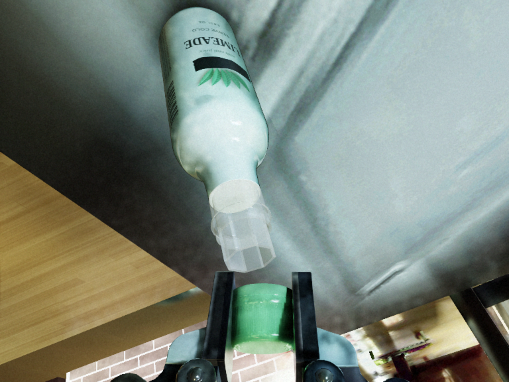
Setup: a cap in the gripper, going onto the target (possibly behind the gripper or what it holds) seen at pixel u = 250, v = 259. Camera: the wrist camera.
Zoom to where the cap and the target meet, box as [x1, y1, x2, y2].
[140, 180, 330, 370]
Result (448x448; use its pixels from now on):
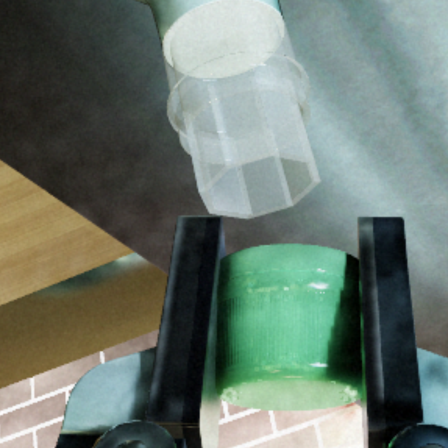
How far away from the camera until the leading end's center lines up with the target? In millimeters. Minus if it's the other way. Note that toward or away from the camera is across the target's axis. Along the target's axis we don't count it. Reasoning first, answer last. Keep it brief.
Leading end at (289, 270), target at (260, 186)
Gap along the axis ≈ 11.3 mm
Pushed straight on, it lands at (273, 210)
Its miss has a component of 26.3 px further from the camera
Scale that way ≈ 2.86 px/mm
Offset = 26.3 / 2.86 = 9.2 mm
=> -9.2
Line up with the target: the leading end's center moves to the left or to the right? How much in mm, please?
1.2 mm left
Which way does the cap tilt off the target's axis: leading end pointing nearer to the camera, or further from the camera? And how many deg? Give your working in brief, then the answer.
If it were straight, the cap would be seen about 66° from end-on
It's seen about 71° from end-on
Its back end leans 71 - 66 = 5° further from the camera, so its leading end points nearer to the camera
=> 5° nearer
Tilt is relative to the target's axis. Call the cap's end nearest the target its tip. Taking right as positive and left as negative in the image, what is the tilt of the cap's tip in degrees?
13°
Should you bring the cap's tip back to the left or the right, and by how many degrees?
The left, 13°
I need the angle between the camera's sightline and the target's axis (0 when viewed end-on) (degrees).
61
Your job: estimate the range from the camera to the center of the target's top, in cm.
15.9 cm
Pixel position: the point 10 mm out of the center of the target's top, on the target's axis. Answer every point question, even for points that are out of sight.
(274, 240)
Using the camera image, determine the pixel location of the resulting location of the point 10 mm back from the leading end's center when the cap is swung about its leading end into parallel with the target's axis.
(303, 327)
